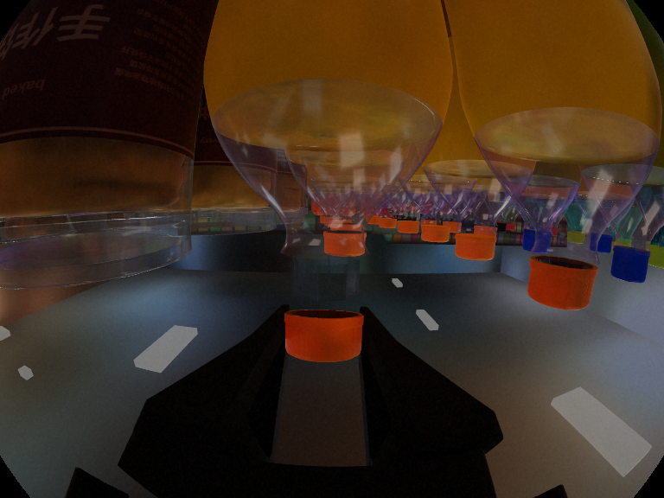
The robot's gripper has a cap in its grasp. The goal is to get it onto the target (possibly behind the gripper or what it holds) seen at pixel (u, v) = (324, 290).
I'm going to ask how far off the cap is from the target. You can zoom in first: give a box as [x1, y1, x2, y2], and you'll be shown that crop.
[260, 220, 400, 360]
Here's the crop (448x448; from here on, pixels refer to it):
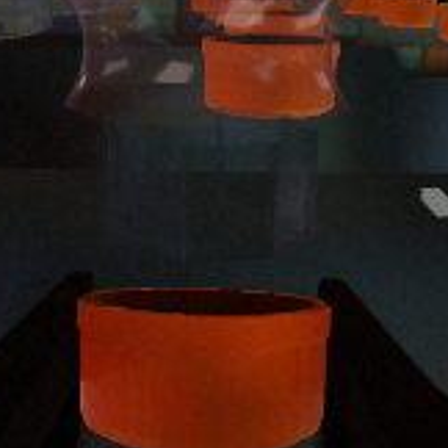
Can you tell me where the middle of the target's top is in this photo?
(205, 227)
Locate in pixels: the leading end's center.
(204, 300)
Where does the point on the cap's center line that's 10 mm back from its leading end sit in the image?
(202, 379)
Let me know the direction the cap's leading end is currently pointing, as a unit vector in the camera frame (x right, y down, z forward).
[0.03, -0.99, 0.13]
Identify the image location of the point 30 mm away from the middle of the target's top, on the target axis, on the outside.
(203, 441)
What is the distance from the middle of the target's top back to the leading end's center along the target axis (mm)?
9.6
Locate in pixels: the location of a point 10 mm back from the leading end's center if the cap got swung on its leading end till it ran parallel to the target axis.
(204, 372)
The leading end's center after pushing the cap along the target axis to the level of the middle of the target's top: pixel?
(205, 227)
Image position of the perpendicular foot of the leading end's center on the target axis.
(204, 301)
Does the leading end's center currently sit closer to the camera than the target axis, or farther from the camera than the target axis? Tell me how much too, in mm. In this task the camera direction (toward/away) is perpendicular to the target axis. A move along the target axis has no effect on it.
0.3 mm farther
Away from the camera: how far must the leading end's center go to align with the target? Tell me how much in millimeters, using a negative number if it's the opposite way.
-0.3
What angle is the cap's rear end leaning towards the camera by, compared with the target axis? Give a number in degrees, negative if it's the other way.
16
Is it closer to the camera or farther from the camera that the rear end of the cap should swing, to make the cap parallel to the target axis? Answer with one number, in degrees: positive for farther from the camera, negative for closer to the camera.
16
